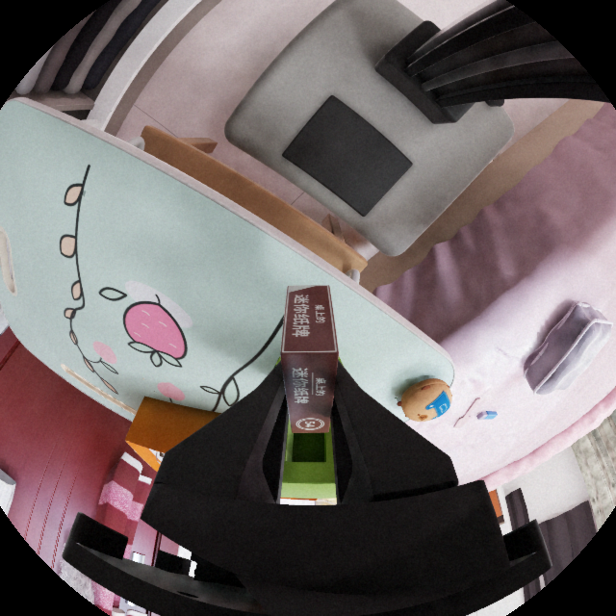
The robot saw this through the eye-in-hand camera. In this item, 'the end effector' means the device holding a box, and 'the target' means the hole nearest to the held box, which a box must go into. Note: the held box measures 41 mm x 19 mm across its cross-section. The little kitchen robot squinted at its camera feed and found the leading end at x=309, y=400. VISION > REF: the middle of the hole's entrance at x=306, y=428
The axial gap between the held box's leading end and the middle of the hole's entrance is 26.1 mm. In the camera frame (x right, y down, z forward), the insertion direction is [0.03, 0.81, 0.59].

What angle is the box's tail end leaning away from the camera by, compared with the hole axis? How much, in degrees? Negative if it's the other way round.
-1.4
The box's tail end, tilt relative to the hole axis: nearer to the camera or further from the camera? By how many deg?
nearer, 1.4 degrees
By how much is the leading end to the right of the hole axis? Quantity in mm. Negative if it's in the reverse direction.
+2.7
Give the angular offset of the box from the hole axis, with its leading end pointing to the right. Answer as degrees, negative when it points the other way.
-1.0
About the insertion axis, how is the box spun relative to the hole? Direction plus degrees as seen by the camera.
CCW 1.9°
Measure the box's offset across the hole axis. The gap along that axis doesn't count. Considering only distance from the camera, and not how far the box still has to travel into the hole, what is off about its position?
It is too far from the camera
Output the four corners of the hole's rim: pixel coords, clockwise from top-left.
x=290, y=398, x=325, y=399, x=326, y=462, x=285, y=461
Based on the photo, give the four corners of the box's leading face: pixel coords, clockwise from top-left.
x=293, y=371, x=325, y=371, x=329, y=432, x=291, y=433
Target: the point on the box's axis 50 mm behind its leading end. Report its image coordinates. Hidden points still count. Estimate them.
x=309, y=335
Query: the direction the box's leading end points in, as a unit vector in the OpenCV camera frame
[0.01, 0.79, 0.61]
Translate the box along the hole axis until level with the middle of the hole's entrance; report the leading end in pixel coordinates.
x=310, y=421
